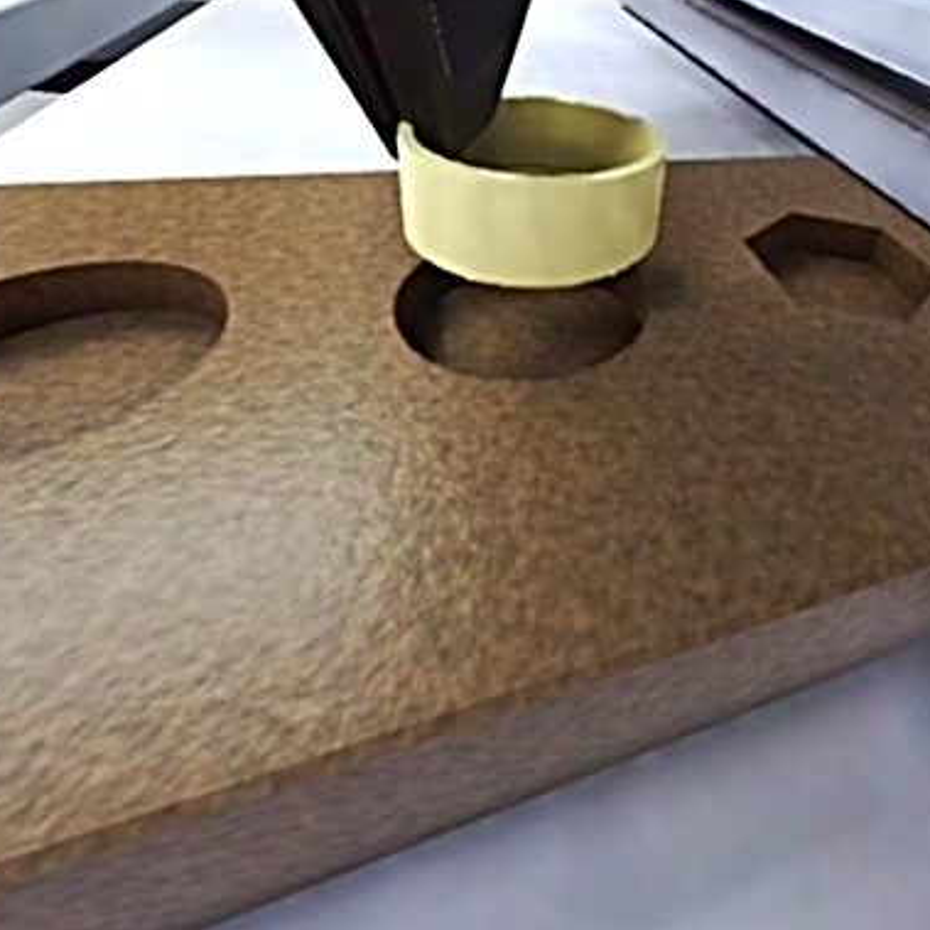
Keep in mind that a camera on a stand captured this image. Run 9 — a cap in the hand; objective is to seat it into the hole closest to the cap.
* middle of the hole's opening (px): (528, 293)
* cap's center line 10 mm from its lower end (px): (538, 154)
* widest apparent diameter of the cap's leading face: 248 px
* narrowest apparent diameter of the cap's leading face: 114 px
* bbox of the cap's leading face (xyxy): [406, 179, 654, 293]
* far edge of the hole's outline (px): (529, 231)
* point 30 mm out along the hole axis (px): (528, 70)
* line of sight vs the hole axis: 54 degrees
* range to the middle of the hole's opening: 8.4 cm
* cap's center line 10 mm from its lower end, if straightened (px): (537, 155)

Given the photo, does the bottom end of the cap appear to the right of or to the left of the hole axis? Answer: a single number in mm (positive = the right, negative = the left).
1.0

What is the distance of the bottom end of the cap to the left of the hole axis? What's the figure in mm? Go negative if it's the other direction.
-1.0

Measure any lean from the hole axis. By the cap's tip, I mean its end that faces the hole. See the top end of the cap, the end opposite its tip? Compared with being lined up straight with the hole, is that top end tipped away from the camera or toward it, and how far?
Away from the camera, 2 degrees.

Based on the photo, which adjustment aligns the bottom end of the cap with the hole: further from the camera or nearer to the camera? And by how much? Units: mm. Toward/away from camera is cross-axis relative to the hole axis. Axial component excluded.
nearer, 1.9 mm

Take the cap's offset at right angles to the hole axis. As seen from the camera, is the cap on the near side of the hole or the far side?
far
